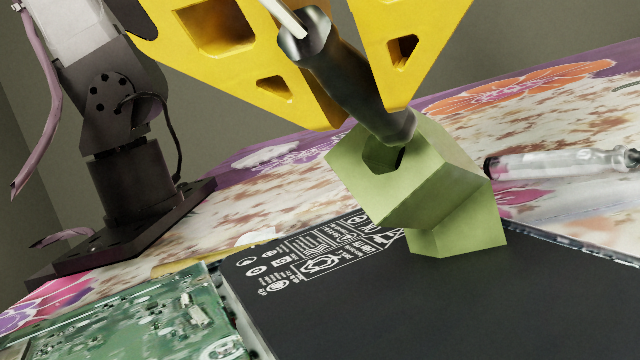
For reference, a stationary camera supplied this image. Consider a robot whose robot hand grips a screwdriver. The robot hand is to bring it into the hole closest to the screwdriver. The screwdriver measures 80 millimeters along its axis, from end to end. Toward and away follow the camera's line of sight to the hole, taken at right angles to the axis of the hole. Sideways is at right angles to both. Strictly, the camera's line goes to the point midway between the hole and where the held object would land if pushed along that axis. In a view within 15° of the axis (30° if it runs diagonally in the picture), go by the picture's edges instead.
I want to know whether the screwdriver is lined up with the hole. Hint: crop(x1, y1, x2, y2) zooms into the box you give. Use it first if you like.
crop(300, 0, 530, 230)
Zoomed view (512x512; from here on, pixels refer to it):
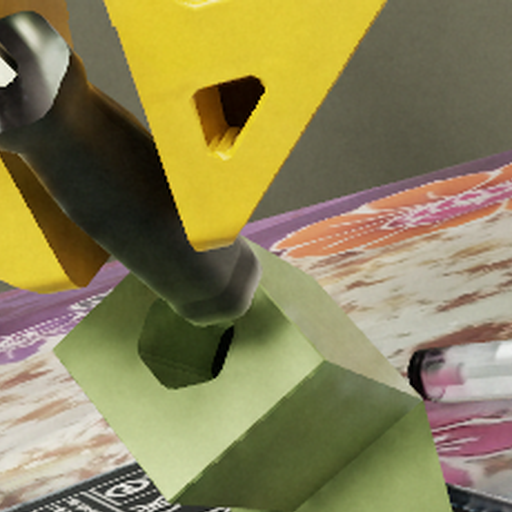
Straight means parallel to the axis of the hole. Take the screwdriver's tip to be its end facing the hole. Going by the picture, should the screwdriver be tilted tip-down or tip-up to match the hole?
tip-up
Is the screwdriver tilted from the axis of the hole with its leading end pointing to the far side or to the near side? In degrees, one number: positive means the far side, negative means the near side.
1
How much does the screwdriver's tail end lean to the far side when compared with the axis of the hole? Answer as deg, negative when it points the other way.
-1
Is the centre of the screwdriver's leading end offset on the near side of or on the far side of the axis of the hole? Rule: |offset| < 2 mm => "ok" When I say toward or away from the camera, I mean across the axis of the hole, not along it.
near side
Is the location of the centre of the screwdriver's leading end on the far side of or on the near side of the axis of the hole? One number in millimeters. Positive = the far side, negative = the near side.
-5
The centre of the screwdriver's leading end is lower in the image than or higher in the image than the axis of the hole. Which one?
higher
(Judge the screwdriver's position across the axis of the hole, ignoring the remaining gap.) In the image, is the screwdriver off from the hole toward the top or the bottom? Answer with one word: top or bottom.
top
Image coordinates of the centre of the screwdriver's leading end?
(219, 285)
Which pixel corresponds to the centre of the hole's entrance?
(184, 338)
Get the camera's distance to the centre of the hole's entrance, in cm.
14.9 cm
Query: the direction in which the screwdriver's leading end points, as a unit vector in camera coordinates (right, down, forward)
[0.40, 0.21, 0.89]
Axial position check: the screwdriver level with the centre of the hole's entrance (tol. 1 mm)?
no
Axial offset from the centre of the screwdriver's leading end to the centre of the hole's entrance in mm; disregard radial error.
10 mm
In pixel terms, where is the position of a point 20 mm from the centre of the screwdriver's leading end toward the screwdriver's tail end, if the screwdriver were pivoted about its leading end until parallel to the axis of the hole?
(138, 247)
